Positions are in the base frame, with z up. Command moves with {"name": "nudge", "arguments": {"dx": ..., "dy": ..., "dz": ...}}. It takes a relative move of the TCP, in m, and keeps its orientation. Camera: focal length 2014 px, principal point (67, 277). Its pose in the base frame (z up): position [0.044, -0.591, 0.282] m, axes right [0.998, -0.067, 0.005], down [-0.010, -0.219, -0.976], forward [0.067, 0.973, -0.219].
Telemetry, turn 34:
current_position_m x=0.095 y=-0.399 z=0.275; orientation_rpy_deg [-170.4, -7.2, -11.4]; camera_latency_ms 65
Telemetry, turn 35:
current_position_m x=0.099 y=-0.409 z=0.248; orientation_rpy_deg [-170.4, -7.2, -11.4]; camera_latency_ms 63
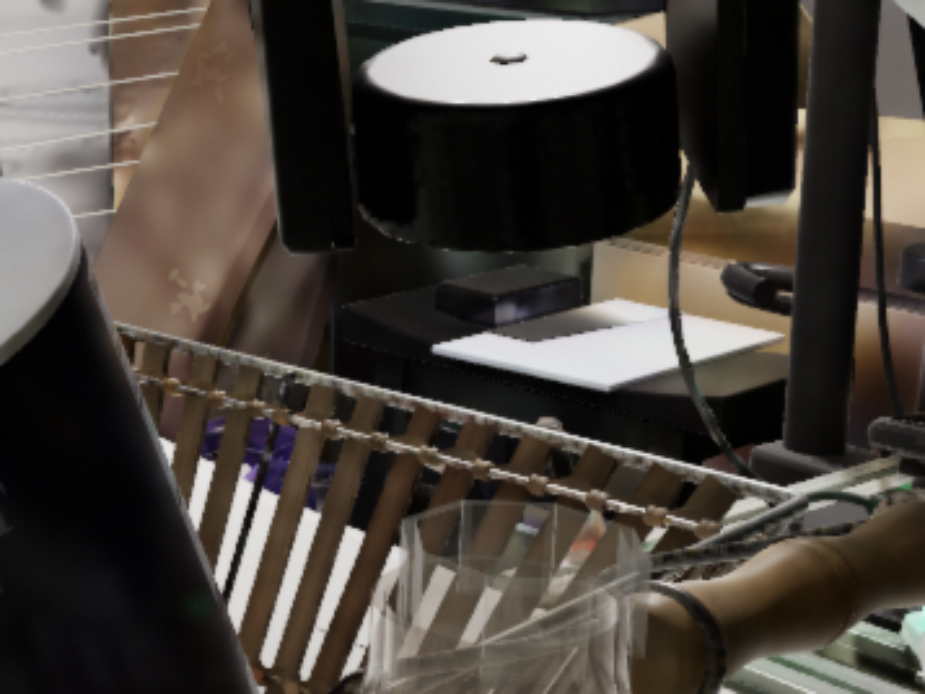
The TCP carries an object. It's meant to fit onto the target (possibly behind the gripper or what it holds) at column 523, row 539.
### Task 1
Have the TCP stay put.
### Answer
{"name": "nudge", "arguments": {"dx": 0.000, "dy": 0.000, "dz": 0.000}}
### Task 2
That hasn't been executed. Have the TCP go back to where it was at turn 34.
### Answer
{"name": "nudge", "arguments": {"dx": -0.004, "dy": 0.010, "dz": 0.027}}
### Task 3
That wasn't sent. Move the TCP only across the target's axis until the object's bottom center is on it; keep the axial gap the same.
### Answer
{"name": "nudge", "arguments": {"dx": 0.003, "dy": 0.002, "dz": 0.000}}
